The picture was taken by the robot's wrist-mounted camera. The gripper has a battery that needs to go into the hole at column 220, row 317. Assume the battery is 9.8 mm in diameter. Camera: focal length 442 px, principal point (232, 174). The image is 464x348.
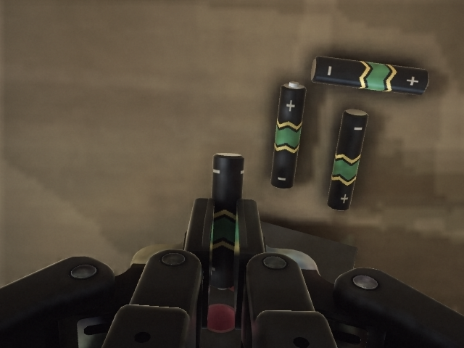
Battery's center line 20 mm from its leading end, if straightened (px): (226, 236)
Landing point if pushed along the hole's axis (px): (220, 301)

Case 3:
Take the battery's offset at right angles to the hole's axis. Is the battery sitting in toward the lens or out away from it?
out

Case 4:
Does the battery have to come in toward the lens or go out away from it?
in
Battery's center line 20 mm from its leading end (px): (225, 227)
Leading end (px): (222, 287)
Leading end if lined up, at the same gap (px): (221, 303)
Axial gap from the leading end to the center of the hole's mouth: 0.0059 m

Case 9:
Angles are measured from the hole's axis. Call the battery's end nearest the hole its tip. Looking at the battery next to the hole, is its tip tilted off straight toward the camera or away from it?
Its tip is tilted off toward the camera.
